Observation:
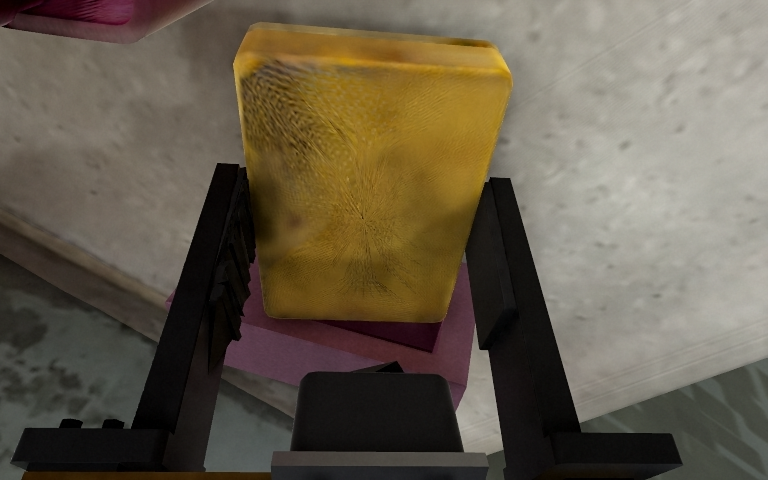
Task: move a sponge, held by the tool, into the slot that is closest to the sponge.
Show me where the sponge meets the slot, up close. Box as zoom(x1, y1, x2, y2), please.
zoom(90, 0, 560, 470)
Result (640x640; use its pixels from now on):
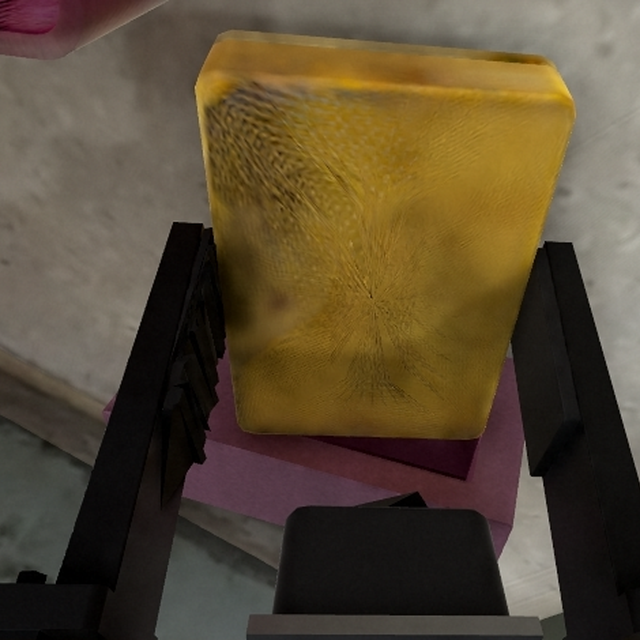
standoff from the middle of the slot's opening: 1.3 mm
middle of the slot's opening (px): [361, 420]

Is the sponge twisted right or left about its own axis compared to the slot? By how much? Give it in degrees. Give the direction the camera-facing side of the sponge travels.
right, 16°

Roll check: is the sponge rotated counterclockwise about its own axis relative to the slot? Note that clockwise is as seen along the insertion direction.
yes
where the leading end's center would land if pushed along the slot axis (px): [362, 412]
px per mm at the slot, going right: 3.3
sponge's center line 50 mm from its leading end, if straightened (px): [375, 284]
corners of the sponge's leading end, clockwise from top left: [251, 378], [471, 386], [479, 442], [241, 435]
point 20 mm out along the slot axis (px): [366, 376]

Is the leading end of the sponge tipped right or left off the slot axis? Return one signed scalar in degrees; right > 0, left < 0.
1

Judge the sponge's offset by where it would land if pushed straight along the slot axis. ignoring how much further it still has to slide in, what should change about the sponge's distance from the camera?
make it closer
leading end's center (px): [362, 409]
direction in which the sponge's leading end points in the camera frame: [-0.09, 0.73, 0.68]

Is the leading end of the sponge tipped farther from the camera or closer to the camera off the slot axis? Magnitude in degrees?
0°
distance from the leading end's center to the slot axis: 3.0 mm
